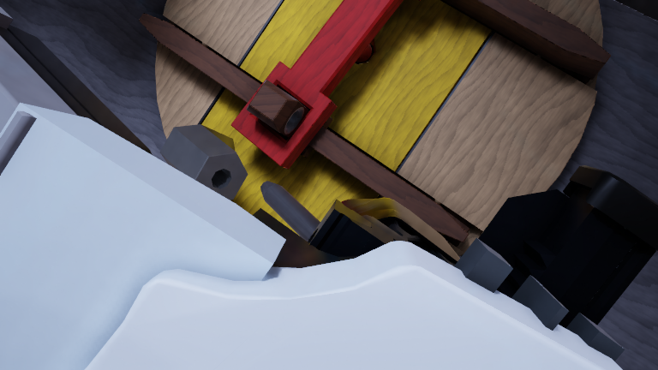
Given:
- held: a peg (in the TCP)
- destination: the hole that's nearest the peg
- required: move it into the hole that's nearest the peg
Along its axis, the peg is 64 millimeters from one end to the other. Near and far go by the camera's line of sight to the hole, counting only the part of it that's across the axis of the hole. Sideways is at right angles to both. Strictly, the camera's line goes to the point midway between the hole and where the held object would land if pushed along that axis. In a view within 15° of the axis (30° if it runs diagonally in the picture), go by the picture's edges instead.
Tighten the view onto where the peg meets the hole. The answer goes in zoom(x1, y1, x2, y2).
zoom(140, 80, 320, 260)
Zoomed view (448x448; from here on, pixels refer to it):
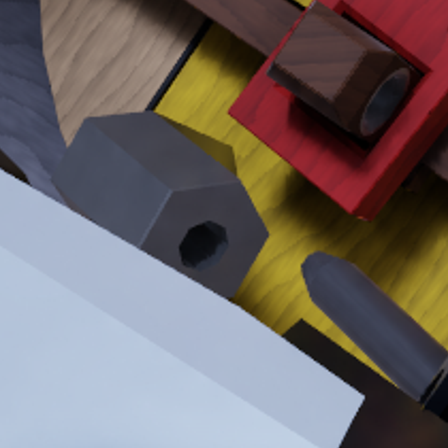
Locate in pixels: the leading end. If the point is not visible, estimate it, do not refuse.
[312, 263]
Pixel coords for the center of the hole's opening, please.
[204, 246]
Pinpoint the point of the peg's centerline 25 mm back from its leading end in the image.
[419, 365]
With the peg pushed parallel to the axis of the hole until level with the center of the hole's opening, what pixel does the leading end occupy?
[225, 193]
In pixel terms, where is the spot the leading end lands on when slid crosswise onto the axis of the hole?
[288, 319]
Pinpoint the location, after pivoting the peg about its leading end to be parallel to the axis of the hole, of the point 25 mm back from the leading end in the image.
[416, 346]
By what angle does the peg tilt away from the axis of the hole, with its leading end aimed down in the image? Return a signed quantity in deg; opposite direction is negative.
-4
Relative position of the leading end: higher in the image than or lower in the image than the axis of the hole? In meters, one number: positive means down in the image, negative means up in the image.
-0.0080
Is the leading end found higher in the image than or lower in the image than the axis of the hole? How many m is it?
Higher, 0.0080 m
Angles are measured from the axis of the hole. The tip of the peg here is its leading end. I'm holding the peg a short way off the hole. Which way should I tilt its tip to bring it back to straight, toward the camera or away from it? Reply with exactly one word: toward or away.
away
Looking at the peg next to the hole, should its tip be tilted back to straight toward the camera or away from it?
Its tip should be tilted back away from the camera.
